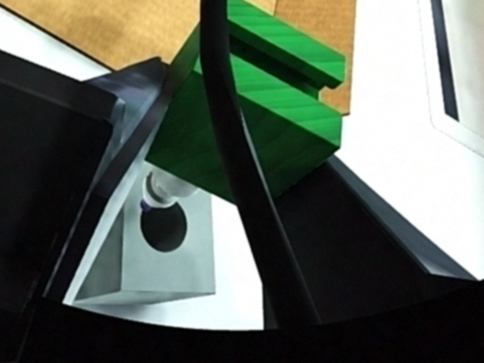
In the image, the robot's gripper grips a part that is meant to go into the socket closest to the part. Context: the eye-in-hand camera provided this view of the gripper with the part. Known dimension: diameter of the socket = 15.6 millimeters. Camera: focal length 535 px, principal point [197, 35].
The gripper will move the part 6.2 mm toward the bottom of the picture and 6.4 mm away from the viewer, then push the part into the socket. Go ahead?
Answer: No. Swing the part's back end 12° toward the bottom of the picture and 4° away from the viewer, pivoting on its leading end. Then make that move, and push it straight in.
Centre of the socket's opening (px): [164, 223]
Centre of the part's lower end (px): [144, 206]
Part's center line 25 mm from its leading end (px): [180, 167]
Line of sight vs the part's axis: 30°
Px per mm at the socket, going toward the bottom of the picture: 3.7
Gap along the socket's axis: 3.1 mm
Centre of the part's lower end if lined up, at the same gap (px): [169, 221]
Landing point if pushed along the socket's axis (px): [138, 209]
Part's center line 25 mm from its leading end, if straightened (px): [193, 185]
